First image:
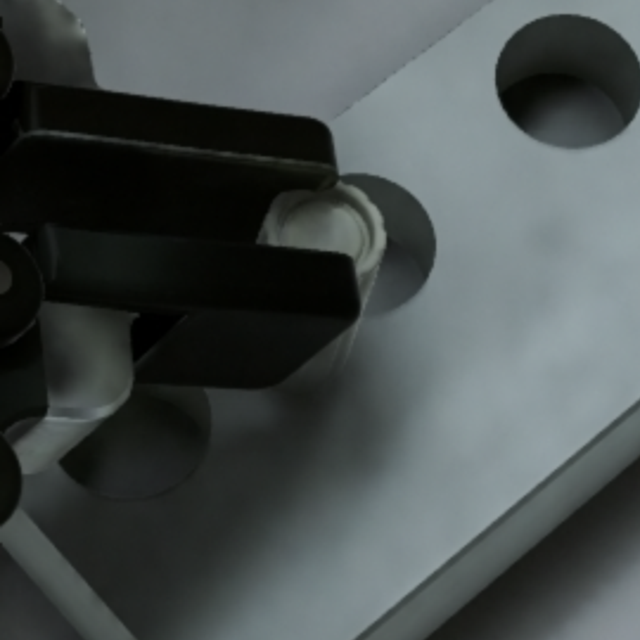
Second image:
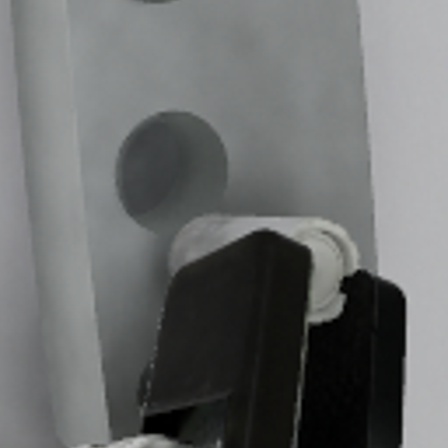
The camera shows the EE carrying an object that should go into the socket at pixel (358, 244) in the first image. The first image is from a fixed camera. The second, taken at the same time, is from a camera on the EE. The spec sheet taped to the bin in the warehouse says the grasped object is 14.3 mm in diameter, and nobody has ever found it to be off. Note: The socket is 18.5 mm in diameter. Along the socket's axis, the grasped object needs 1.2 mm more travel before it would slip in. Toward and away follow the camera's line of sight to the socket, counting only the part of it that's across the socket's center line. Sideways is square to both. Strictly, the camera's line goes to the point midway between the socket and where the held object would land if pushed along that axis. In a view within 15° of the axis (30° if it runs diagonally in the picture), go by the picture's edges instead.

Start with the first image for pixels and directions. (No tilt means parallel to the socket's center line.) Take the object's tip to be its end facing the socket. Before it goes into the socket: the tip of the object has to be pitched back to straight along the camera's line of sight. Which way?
Away from the lens
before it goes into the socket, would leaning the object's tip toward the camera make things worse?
yes
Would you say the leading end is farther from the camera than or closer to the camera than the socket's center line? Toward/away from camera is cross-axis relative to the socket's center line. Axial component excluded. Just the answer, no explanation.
closer
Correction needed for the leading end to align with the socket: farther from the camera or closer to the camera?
farther
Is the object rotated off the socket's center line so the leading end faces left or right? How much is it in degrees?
6.4° left
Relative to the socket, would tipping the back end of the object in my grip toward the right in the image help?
No
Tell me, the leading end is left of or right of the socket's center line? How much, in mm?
7 mm left
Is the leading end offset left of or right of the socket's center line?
left
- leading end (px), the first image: (289, 338)
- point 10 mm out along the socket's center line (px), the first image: (361, 211)
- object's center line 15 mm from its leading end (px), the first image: (308, 282)
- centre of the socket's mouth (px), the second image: (173, 172)
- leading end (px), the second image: (210, 261)
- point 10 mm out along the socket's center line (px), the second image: (205, 180)
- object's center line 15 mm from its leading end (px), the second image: (263, 267)
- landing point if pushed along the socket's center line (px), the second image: (206, 260)
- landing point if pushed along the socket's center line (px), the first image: (289, 342)
